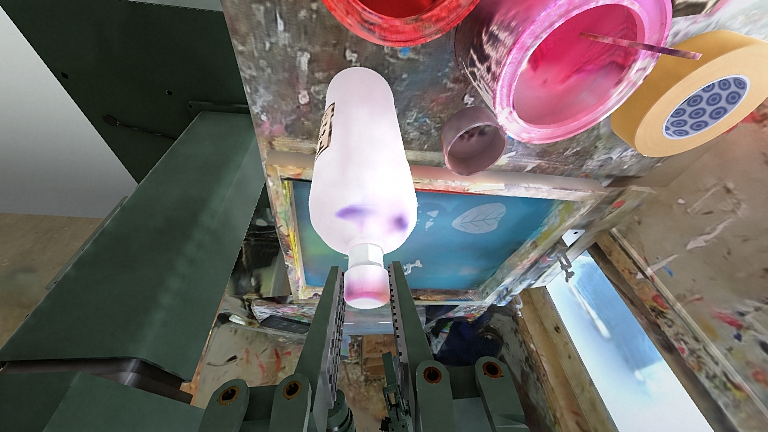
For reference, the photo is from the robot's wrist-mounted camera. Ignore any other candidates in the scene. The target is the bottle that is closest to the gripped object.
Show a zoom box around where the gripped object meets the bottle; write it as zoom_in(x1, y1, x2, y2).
zoom_in(310, 220, 410, 320)
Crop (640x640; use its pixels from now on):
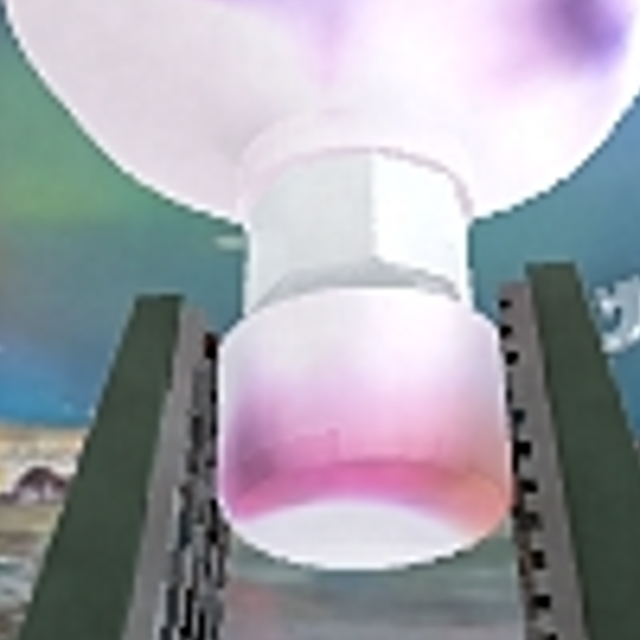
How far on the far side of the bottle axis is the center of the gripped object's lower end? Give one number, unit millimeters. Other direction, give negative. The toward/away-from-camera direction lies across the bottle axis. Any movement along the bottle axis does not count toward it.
-1.6
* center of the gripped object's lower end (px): [363, 359]
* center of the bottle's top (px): [359, 318]
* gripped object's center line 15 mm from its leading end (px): [368, 507]
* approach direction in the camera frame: [-0.06, -0.75, 0.66]
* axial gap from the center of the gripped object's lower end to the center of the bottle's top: 5.4 mm
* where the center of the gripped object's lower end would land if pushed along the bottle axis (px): [361, 309]
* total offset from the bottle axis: 1.7 mm
